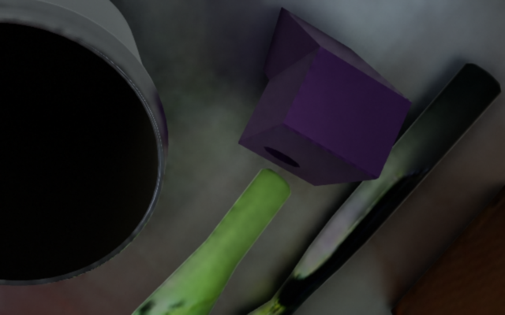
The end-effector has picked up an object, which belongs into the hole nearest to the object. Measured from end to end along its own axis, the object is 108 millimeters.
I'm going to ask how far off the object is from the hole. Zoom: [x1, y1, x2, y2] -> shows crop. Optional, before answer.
[150, 75, 390, 315]
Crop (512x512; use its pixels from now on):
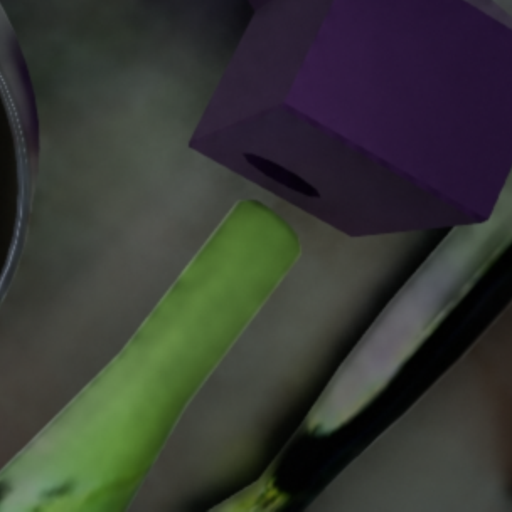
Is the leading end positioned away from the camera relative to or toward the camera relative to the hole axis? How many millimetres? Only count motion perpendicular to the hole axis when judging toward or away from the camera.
Away, 6.5 mm
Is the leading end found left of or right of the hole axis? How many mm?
Right, 2.0 mm
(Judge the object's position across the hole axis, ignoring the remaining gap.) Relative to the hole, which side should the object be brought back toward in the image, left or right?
Left
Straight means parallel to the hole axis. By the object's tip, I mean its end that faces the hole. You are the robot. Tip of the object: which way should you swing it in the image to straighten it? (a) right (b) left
b
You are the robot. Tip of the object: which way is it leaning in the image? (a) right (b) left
a
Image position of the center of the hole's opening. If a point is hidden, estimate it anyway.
[281, 175]
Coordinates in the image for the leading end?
[278, 216]
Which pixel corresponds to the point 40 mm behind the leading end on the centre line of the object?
[96, 453]
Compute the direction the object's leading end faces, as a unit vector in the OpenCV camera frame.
[0.60, -0.77, 0.21]
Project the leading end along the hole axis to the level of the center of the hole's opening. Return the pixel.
[290, 191]
